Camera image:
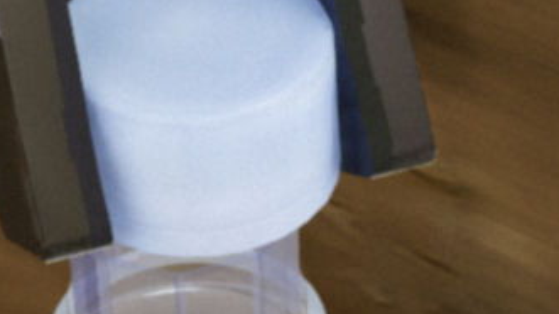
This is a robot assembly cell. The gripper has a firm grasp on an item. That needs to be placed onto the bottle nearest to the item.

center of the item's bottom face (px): [200, 166]
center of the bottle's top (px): [181, 208]
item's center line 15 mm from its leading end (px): [193, 56]
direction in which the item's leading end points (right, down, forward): [0.00, 0.75, 0.66]
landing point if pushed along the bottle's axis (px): [202, 195]
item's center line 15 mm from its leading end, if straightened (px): [194, 53]
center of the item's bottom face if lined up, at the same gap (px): [180, 179]

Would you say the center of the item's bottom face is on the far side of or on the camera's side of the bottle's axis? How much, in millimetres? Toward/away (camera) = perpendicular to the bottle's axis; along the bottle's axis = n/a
far side, 2 mm

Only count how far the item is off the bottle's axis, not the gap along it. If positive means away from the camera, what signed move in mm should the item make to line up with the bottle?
-2 mm

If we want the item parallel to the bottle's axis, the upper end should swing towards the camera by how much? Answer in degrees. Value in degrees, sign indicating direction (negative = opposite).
-2

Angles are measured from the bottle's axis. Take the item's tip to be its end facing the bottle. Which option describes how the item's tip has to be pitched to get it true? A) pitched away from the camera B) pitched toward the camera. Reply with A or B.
B
